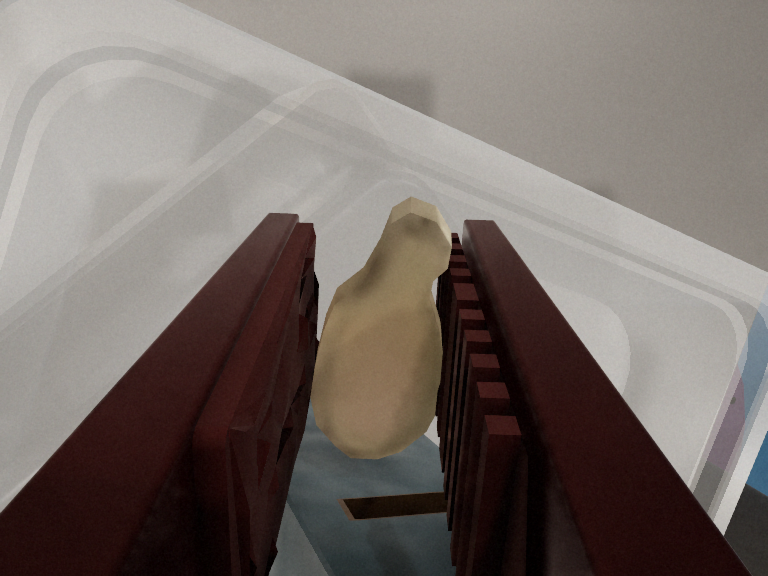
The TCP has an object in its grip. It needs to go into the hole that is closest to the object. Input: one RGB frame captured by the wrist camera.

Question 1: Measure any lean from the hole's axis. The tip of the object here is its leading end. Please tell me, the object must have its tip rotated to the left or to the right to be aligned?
To the right.
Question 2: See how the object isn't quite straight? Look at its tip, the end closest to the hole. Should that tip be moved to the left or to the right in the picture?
Right
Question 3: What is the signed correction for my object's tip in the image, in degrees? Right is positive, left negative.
2°
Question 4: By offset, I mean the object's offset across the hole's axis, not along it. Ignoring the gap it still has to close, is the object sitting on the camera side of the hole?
Yes
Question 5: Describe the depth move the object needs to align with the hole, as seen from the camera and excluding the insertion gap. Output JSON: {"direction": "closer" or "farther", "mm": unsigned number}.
{"direction": "farther", "mm": 1}
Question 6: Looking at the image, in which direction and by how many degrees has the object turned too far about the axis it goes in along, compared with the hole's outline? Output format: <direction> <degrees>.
clockwise 18
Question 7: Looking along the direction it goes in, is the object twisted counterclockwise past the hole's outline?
No.
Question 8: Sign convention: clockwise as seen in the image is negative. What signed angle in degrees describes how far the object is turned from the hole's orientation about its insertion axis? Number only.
-18
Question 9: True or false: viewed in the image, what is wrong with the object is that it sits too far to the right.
False
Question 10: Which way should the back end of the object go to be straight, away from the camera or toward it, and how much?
Away from the camera, 23 degrees.
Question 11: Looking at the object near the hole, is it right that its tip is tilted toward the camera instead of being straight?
No
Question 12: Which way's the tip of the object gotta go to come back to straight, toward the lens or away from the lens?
Toward
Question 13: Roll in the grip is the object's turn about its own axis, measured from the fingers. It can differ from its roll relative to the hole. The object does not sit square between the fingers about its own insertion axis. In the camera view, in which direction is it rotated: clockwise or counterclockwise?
Counterclockwise
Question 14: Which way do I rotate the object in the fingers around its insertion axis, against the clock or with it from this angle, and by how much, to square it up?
With the clock, 5°
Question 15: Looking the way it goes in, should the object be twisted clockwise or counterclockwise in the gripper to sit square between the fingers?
It should be twisted clockwise in the gripper.
